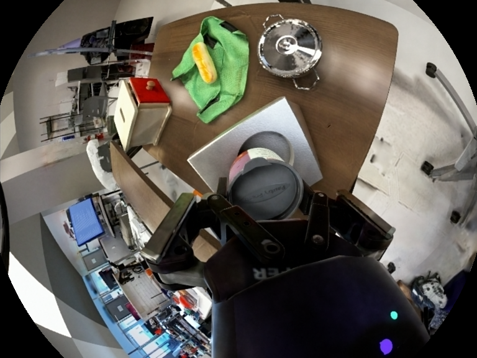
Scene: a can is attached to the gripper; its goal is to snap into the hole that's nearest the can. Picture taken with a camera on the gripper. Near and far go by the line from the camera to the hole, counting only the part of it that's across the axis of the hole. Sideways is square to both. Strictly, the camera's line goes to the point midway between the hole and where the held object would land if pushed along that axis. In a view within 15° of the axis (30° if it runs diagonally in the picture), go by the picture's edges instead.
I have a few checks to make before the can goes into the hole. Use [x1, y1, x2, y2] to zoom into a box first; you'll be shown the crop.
[190, 110, 320, 240]
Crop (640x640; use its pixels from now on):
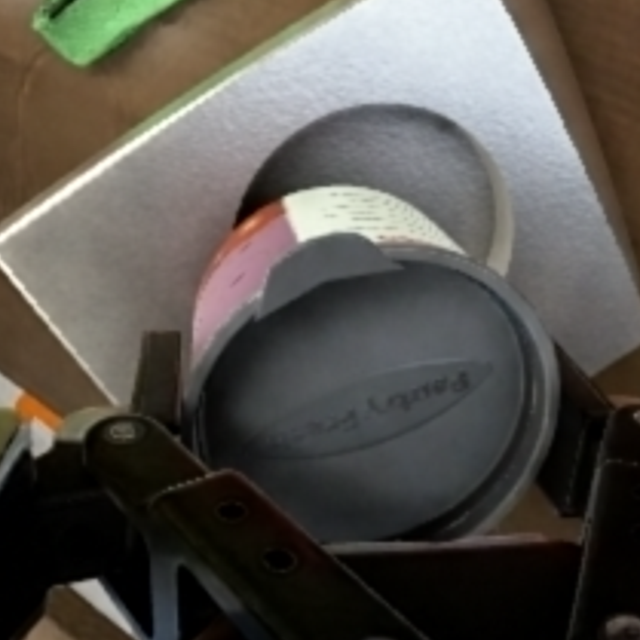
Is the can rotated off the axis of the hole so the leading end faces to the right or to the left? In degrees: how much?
0.8° right
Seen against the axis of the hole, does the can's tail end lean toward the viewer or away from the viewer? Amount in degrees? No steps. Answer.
1.3° toward
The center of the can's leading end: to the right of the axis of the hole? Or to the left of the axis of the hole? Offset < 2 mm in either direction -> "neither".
Left
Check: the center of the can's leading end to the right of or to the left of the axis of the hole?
Left
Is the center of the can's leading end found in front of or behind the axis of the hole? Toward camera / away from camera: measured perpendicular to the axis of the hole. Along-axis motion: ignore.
Behind
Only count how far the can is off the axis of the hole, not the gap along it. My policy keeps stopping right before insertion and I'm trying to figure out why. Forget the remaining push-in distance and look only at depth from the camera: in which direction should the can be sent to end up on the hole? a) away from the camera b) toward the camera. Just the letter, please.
b
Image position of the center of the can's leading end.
[331, 317]
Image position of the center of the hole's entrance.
[377, 248]
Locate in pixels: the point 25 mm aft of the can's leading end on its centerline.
[350, 366]
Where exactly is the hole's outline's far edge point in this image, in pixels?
[435, 360]
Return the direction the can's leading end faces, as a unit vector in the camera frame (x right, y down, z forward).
[-0.05, -0.41, 0.91]
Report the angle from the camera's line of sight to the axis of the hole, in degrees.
23.3
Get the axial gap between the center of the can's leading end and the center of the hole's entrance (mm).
3
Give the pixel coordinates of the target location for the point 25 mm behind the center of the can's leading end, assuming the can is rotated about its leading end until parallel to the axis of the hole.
[353, 368]
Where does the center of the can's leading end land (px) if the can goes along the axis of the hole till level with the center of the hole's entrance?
[329, 312]
